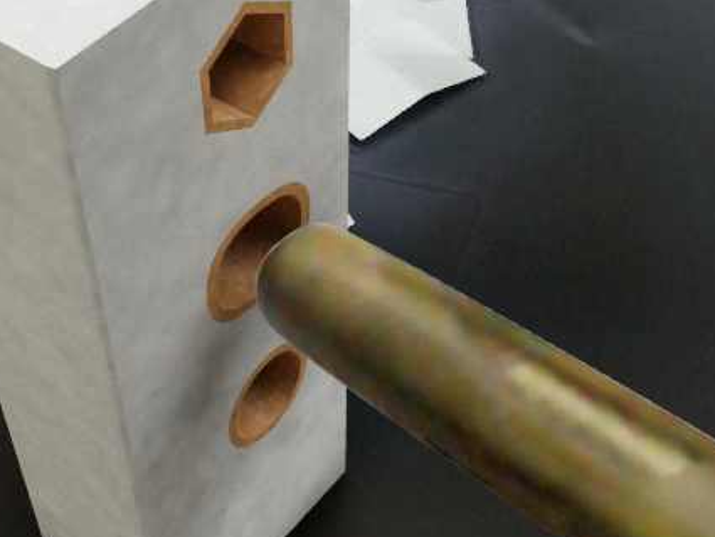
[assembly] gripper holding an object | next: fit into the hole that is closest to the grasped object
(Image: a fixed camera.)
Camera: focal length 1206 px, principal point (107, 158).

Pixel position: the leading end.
(285, 265)
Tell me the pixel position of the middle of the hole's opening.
(260, 252)
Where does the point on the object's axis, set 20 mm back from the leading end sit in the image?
(443, 366)
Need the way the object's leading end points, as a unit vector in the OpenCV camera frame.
[-0.62, -0.40, 0.67]
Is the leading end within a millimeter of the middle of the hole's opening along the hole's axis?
No
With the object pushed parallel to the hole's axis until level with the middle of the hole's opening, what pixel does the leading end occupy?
(254, 247)
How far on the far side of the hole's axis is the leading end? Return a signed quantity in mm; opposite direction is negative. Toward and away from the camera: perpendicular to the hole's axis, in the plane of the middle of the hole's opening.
-2
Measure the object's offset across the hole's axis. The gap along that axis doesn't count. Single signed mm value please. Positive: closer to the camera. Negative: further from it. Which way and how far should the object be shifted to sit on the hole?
-2
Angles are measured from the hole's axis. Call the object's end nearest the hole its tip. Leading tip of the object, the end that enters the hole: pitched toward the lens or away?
Away
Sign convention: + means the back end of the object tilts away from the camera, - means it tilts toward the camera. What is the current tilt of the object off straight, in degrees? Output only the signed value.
-7
